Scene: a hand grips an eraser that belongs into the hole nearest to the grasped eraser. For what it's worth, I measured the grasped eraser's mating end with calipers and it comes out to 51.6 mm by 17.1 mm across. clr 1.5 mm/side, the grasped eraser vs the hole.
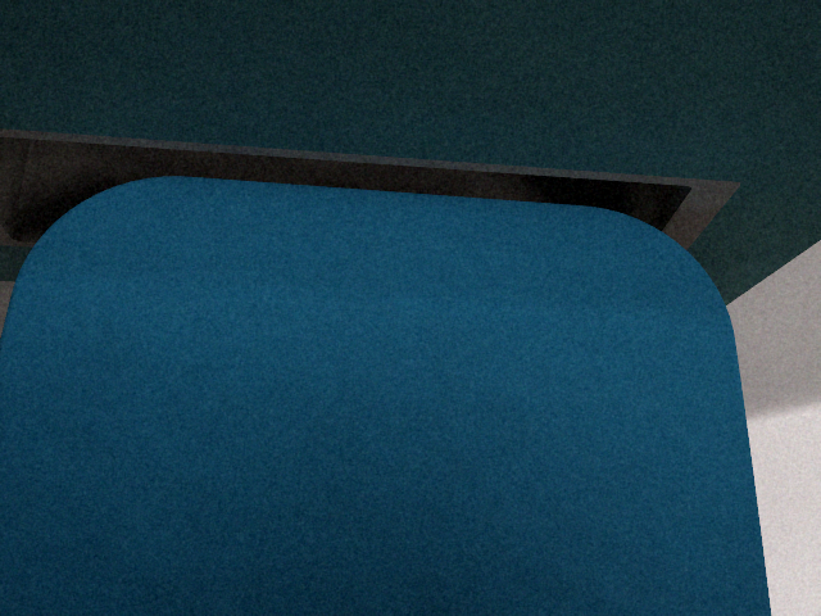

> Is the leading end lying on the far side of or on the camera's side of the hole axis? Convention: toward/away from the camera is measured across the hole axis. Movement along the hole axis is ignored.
far side

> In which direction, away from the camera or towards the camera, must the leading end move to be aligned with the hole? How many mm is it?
towards, 2 mm

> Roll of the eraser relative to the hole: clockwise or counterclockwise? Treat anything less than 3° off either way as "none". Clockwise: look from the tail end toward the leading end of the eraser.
none

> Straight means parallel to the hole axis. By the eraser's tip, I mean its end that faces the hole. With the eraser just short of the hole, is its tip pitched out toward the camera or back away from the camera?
Back away from the camera

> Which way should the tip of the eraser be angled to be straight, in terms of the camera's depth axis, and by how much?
Toward the camera, 9°
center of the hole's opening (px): (325, 217)
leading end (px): (382, 241)
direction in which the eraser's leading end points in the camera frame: [0.03, -0.90, 0.44]

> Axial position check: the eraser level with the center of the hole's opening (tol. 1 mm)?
yes
